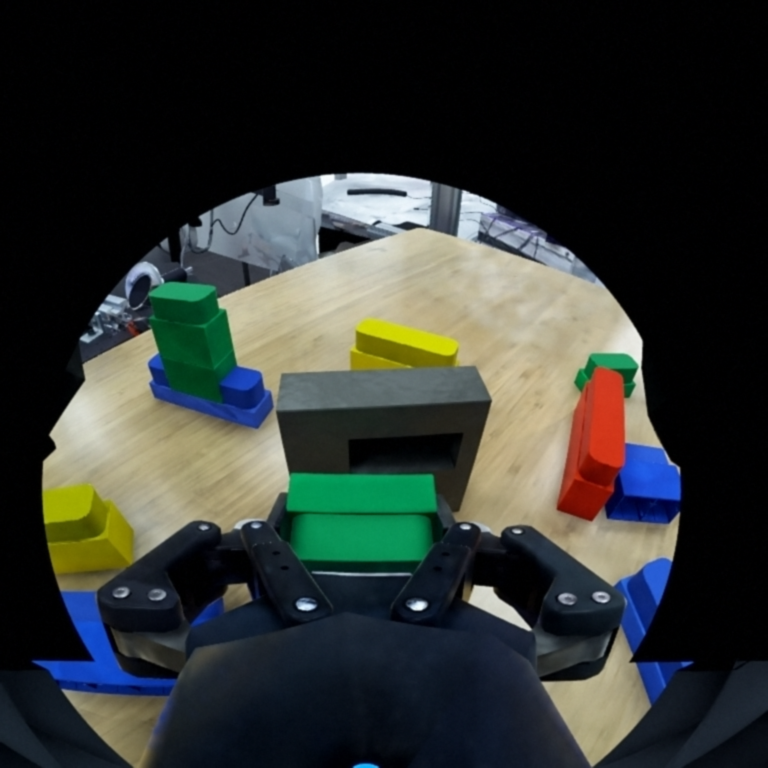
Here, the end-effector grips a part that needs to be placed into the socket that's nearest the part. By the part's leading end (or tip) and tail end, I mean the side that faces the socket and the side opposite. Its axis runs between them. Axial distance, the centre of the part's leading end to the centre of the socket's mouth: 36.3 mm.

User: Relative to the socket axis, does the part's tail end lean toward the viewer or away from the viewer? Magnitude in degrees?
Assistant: 6.2 deg away
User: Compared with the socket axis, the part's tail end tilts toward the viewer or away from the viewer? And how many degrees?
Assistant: 6.2 deg away
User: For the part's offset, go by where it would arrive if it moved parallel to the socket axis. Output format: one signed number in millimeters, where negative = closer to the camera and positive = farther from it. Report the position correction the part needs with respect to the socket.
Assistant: 21.3
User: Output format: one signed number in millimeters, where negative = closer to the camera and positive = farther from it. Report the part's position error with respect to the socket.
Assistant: -21.3
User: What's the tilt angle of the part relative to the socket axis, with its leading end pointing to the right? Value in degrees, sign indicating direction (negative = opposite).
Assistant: 5.5
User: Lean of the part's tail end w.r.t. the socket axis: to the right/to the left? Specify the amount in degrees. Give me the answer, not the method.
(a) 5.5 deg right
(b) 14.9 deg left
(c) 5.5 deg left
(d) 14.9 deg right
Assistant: c
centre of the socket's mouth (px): (405, 455)
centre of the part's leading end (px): (361, 491)
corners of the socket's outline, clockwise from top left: (348, 439), (463, 432), (454, 469), (349, 476)
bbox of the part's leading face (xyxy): [290, 472, 433, 506]
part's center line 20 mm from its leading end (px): (361, 530)
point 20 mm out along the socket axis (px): (410, 483)
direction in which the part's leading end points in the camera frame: [-0.03, -0.71, 0.71]
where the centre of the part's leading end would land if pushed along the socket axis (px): (356, 436)
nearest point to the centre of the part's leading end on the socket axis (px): (415, 508)
